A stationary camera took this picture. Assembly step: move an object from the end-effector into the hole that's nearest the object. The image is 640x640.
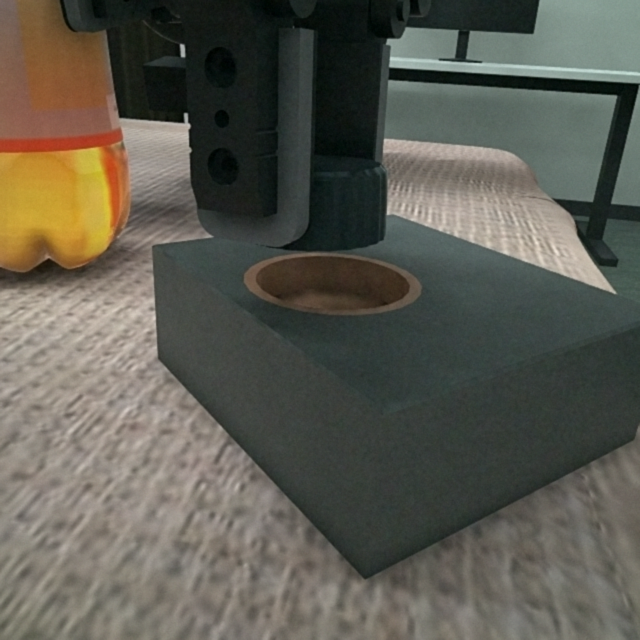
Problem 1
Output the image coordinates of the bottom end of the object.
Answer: [313, 233]
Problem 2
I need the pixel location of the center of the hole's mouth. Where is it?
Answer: [332, 280]
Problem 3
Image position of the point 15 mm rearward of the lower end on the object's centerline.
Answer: [314, 163]
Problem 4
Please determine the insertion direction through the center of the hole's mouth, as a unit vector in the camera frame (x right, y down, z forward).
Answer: [-0.05, 0.91, 0.40]
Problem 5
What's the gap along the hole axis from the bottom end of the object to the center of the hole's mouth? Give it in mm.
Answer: 12.0 mm
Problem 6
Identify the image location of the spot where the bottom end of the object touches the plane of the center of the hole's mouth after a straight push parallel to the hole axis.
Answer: [311, 284]
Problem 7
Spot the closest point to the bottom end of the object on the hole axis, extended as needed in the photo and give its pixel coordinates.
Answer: [336, 230]
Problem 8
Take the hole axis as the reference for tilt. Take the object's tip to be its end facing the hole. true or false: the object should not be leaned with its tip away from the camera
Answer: false
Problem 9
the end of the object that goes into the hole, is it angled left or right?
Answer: right
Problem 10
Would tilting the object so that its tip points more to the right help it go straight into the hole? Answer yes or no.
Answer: no
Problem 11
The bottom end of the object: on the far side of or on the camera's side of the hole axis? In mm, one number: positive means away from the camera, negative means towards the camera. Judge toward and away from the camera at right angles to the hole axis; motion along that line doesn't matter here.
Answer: -3.8
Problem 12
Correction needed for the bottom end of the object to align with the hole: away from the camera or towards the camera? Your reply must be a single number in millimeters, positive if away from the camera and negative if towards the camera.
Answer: +3.8
